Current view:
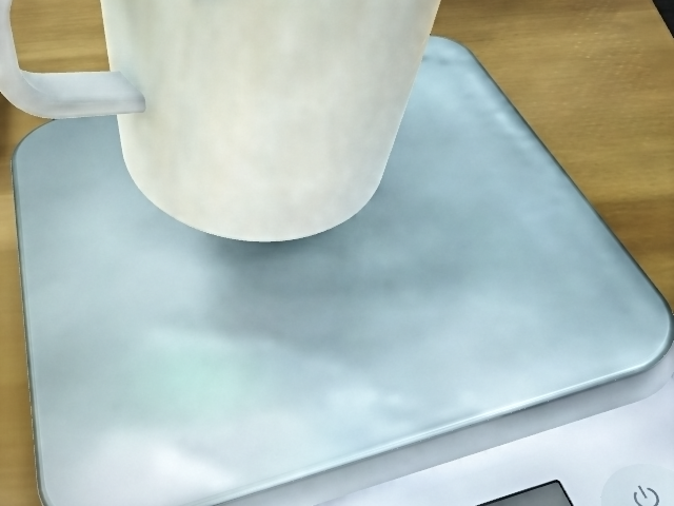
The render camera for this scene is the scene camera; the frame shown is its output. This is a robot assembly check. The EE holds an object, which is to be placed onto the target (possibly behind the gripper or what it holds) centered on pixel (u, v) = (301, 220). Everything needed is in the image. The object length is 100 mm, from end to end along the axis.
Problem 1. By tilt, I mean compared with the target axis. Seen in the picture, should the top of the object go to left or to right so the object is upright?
left
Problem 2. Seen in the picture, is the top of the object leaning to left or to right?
right
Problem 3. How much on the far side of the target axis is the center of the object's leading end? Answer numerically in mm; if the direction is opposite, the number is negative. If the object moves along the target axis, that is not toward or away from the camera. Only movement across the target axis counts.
-0.3
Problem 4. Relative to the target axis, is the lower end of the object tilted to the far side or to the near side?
Far side
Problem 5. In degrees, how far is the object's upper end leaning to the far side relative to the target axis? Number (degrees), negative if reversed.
-4
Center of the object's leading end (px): (255, 149)
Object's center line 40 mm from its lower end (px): (268, 10)
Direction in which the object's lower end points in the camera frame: [-0.14, 0.66, 0.74]
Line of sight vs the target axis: 47 degrees
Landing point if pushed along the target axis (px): (268, 226)
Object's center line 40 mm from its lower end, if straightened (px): (231, 5)
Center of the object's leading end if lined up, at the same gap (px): (291, 144)
